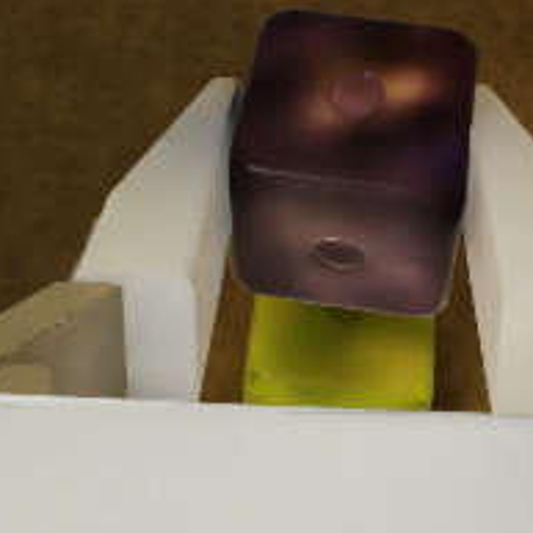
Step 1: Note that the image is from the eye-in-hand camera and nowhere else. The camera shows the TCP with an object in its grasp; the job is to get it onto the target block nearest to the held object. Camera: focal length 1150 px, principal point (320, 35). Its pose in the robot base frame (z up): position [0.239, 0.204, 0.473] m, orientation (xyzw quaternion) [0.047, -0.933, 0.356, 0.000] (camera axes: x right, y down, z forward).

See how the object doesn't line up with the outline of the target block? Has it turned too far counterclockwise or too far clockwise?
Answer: clockwise

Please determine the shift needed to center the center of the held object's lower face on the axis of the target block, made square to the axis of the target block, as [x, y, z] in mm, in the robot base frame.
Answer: [-0.3, 0.2, 0.0]

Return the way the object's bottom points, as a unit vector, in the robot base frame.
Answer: [-0.02, 0.01, -1.00]

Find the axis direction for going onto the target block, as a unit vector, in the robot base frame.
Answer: [0.00, 0.00, -1.00]

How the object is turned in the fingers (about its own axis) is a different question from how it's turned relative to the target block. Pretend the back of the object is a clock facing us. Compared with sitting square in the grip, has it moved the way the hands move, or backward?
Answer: It has moved the way the hands move, 7°.

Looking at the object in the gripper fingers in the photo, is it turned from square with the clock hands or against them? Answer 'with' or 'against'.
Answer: with
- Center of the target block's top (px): (343, 302)
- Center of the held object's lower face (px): (350, 222)
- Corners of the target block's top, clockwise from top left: (267, 220), (432, 235), (428, 393), (246, 376)
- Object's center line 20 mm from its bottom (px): (354, 154)
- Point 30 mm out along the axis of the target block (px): (352, 217)
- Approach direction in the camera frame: [-0.03, 0.66, 0.75]
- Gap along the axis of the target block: 28.0 mm
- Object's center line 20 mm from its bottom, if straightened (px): (356, 155)
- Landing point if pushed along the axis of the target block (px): (342, 301)
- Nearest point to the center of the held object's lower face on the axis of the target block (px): (351, 224)
